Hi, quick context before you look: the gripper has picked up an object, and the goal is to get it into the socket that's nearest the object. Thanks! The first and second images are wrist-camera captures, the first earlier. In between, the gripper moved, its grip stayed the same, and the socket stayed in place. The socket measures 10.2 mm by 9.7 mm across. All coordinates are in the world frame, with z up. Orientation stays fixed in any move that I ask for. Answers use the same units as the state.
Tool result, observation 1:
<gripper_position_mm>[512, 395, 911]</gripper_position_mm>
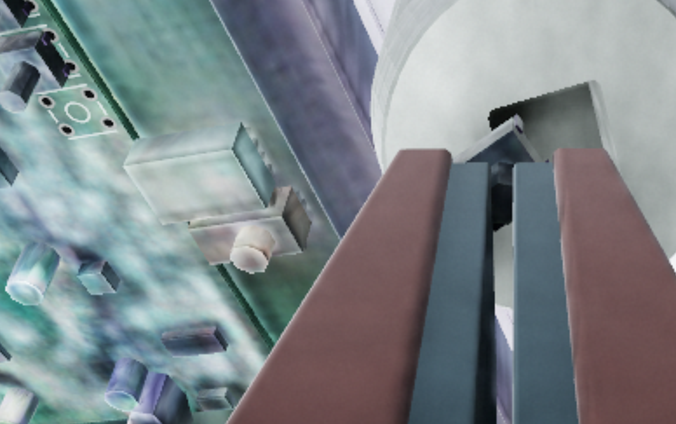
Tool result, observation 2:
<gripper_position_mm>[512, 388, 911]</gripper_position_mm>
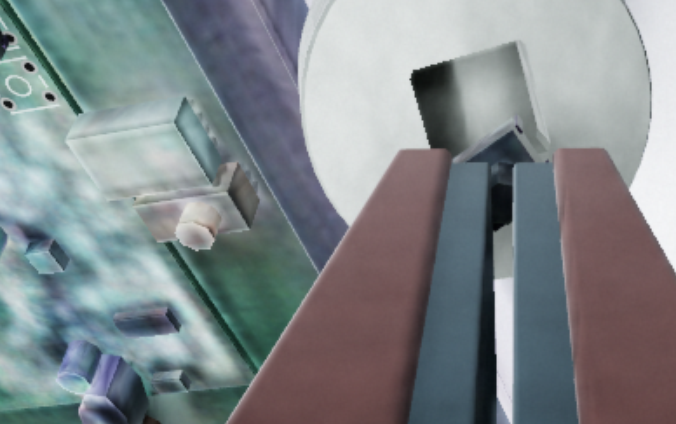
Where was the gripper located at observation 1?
[512, 395, 911]
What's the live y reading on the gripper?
388
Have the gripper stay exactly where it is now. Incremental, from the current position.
[0, 0, 0]
